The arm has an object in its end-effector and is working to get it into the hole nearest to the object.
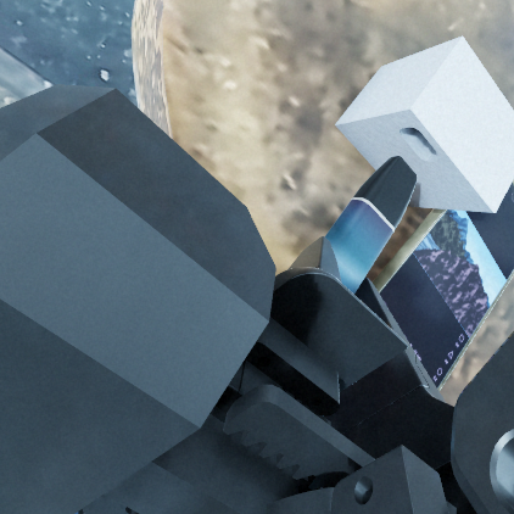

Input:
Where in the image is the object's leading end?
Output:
(405, 166)

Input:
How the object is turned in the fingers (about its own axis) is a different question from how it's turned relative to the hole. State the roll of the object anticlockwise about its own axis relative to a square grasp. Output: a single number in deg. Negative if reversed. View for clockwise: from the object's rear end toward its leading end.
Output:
-1

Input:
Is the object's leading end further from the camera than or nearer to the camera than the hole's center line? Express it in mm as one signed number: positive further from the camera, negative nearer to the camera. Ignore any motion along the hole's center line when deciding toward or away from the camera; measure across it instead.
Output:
-2

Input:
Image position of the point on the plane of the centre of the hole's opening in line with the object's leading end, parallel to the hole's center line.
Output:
(421, 142)

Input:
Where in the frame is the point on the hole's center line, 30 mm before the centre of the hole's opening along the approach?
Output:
(385, 195)

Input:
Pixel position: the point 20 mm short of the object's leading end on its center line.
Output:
(381, 201)

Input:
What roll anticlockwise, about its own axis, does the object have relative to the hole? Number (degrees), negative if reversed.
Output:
1

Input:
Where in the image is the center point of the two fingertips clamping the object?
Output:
(332, 264)

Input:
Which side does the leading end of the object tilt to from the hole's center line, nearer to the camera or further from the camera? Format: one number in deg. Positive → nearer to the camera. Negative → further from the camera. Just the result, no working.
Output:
-1
